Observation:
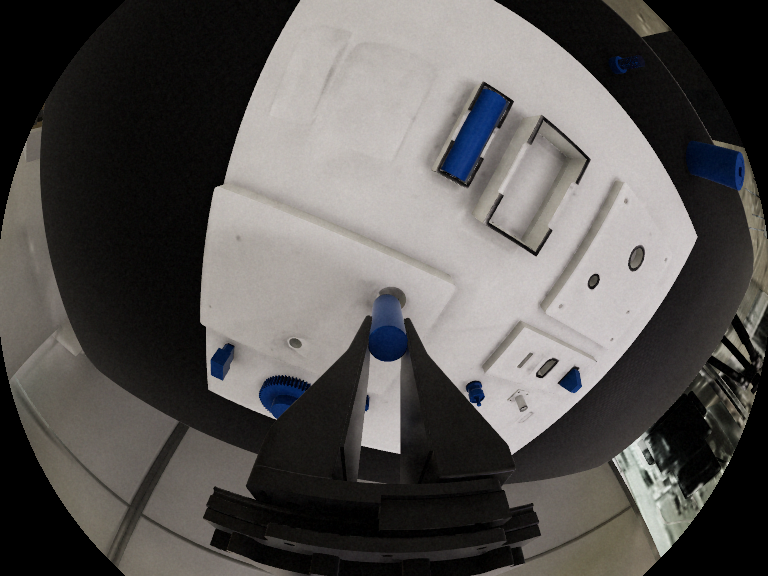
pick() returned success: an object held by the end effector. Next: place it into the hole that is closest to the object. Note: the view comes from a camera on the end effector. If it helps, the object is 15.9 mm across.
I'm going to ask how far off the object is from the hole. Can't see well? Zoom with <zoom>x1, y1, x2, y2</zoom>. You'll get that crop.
<zoom>310, 240, 460, 390</zoom>
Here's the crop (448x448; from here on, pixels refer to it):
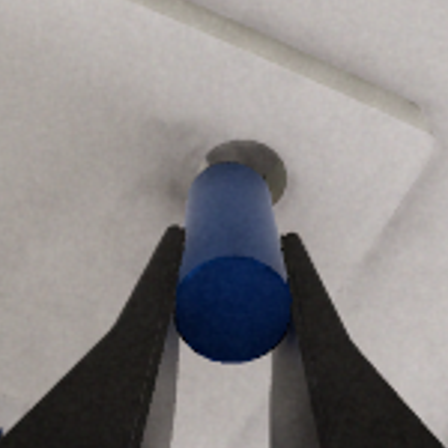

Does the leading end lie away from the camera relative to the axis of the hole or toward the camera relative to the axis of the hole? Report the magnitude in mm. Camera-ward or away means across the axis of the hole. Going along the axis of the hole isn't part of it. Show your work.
Leading end at (228, 201), hole at (242, 179)
Gap along the axis ≈ 4.2 mm
Pushed straight in, it lands at (229, 189)
Its miss has a component of 10.2 px away from the camera
Scale that way ≈ 4.41 px/mm
Offset = 10.2 / 4.41 = 2.3 mm
Answer: away, 2.3 mm

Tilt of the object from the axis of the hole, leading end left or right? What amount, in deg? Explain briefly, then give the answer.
Leading end at (228, 201)
30 mm back along its center line: (231, 259)
If it were straight, that would be at (227, 303)
The difference has a component of 3.6 px right
At about 6.43 px/mm, that's 3.6 / 6.43 = 0.6 mm
Its back end leans asin(0.6 / 30) = 1° that way, so its leading end points left
Answer: left, 1 degree

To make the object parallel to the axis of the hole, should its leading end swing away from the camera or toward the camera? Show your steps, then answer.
Leading end at (228, 201)
30 mm back along its center line: (231, 259)
If it were straight, that would be at (227, 303)
The difference has a component of 39.9 px toward the camera
At about 5.0 px/mm, that's 39.9 / 5.0 = 8.0 mm
Its back end leans asin(8.0 / 30) = 15° that way, so its leading end points away from the camera
Answer: toward
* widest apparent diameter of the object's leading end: 84 px
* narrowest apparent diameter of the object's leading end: 79 px
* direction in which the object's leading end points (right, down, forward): [0.00, -0.23, 0.97]
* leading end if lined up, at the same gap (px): (242, 191)
